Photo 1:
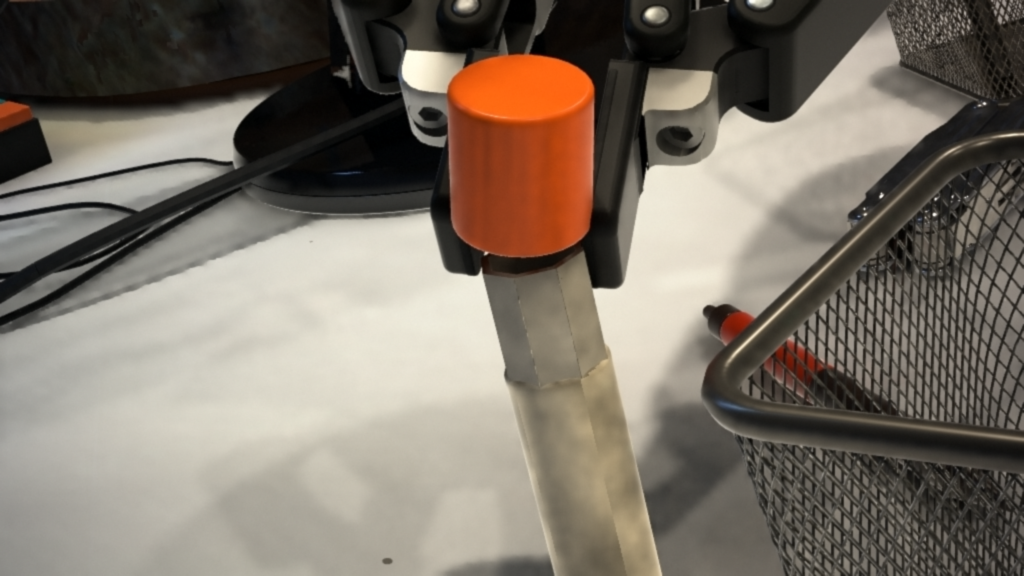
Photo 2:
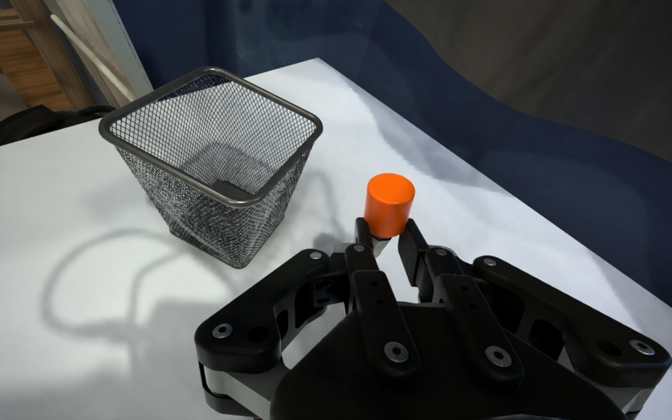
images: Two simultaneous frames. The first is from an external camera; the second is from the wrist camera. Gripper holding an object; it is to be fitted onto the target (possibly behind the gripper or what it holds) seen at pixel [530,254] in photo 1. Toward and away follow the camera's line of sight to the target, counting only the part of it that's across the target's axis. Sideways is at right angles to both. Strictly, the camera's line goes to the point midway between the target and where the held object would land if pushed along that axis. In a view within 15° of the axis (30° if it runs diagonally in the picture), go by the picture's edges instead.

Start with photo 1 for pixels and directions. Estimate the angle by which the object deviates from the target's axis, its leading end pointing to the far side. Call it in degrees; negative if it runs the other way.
+11

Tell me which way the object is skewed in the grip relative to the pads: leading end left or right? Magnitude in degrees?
1° left

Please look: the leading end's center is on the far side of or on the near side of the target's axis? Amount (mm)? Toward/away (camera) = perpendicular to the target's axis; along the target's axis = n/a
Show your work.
Photo 1: leading end at (521, 221), target at (530, 254)
Photo 2: leading end at (384, 222), target at (380, 227)
Let g be the gap along the axis, d the offset away from photo 1's camera, and s the offset to the right in photo 1
s ≈ -0.2 mm
In photo 1 it looks 5.8 mm out along the axis: 0.93 g + 0.37 d = 5.8
In photo 2 it looks 4.0 mm out along the axis: 0.65 g - 0.52 d - 0.56 s = 4.0
Solving: g = 6.2 mm, d = 0.2 mm
=> 0.2 mm to the far side

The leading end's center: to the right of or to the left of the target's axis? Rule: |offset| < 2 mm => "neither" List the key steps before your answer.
Leading end at (521, 221), target at (530, 254)
Gap along the axis ≈ 6.1 mm
Pushed straight on, it lands at (529, 253)
Its miss has a component of 1.4 px left
Scale that way ≈ 5.74 px/mm
Offset = 1.4 / 5.74 = 0.2 mm
=> neither

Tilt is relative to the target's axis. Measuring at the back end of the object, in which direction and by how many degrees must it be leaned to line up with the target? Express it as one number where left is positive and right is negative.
+11°

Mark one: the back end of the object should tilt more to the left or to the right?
left
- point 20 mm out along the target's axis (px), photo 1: (506, 147)
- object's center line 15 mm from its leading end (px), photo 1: (521, 145)
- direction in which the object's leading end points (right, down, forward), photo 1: [0.01, 0.83, 0.55]
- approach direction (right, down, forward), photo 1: [0.21, 0.90, 0.39]
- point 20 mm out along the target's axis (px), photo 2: (393, 207)
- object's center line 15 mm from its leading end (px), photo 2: (388, 203)
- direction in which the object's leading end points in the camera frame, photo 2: [-0.02, 0.71, 0.71]
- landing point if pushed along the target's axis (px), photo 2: (380, 227)
